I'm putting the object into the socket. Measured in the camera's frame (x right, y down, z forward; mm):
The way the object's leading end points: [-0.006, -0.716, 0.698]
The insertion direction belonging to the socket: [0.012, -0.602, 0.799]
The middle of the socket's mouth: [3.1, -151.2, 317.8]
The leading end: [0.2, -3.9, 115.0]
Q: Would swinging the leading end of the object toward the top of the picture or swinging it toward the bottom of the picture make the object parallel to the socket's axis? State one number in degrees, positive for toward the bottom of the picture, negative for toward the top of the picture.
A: +8.7
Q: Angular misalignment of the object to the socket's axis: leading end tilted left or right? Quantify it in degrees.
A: 1.0° left
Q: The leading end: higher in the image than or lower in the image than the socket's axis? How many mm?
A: 4.4 mm higher
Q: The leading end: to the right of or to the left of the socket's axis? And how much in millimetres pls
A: 0.1 mm right
